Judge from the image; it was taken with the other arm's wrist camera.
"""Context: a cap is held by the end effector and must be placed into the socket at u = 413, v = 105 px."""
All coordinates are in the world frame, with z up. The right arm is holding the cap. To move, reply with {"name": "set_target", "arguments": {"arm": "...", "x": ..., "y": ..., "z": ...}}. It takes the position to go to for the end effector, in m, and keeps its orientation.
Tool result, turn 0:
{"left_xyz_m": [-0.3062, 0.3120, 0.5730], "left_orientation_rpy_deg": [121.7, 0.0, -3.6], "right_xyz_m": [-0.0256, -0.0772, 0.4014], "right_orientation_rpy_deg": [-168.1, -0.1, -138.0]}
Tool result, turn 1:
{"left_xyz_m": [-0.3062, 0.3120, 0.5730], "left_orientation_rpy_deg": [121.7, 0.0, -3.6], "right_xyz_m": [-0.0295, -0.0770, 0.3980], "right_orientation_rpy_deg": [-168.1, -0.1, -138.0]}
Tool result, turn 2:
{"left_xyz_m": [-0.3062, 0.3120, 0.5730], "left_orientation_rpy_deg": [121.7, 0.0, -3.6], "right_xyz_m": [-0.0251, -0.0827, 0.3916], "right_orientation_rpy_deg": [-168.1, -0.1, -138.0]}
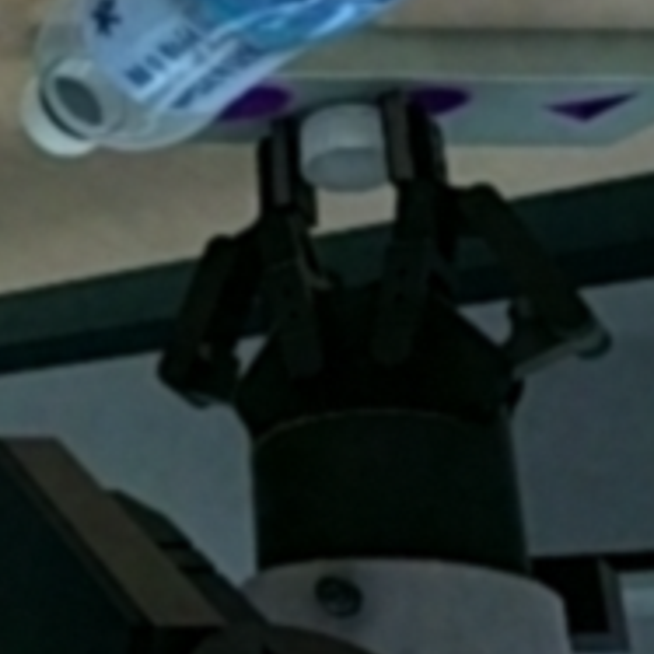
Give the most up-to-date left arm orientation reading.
[121.7, 0.0, -3.6]

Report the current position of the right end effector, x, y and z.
[-0.0251, -0.0827, 0.3916]

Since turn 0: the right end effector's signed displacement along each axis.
[0.0005, -0.0055, -0.0098]
